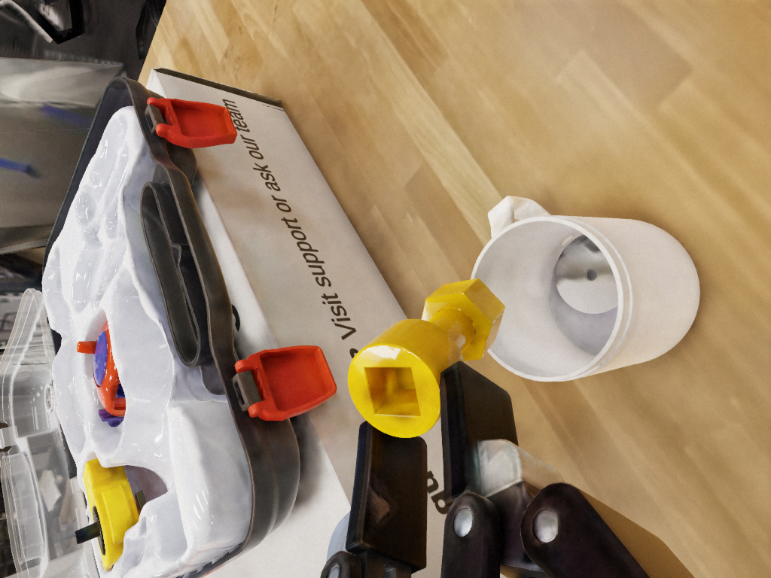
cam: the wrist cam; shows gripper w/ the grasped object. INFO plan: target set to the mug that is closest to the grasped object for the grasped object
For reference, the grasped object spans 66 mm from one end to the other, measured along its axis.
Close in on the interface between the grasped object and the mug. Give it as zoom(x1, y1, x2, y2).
zoom(210, 110, 650, 550)
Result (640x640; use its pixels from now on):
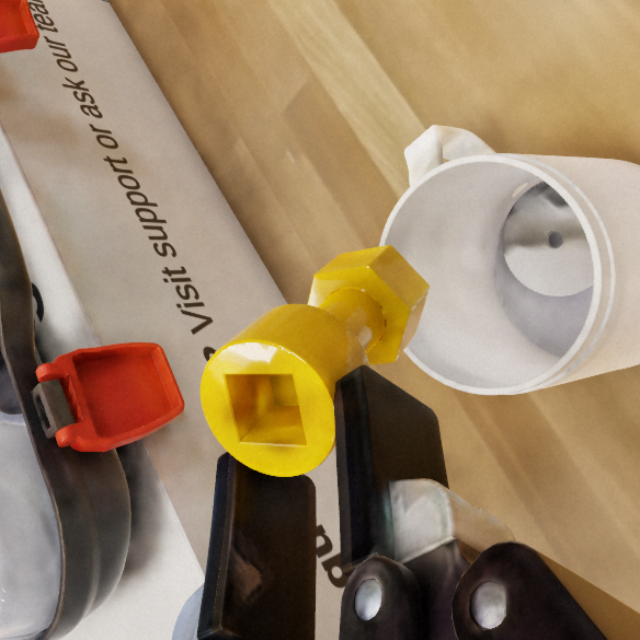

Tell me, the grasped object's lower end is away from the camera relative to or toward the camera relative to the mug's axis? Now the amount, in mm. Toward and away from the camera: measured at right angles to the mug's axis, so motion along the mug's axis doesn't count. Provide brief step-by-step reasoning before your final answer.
Leading end at (377, 293), mug at (476, 274)
Gap along the axis ≈ 19.6 mm
Pushed straight in, it lands at (418, 290)
Its miss has a component of 59.5 px away from the camera
Scale that way ≈ 3.29 px/mm
Offset = 59.5 / 3.29 = 18.1 mm
Answer: Away, 18.1 mm

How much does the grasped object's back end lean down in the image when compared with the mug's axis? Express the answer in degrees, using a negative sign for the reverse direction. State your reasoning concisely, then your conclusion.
Leading end at (377, 293)
50 mm back along its center line: (301, 374)
If it were straight, that would be at (242, 305)
The difference has a component of 71.6 px down in the image
At about 4.79 px/mm, that's 71.6 / 4.79 = 14.9 mm
Its back end leans asin(14.9 / 50) = 17° that way, so its leading end points up in the image
Answer: 17

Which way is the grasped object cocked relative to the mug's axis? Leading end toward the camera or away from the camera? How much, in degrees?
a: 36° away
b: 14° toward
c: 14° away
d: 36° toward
c

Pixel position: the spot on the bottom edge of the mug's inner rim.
(487, 388)

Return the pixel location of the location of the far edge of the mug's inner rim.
(382, 282)

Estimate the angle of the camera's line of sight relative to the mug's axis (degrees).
28°

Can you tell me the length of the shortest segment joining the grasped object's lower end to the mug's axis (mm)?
18.3 mm

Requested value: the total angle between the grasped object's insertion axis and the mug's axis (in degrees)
22°
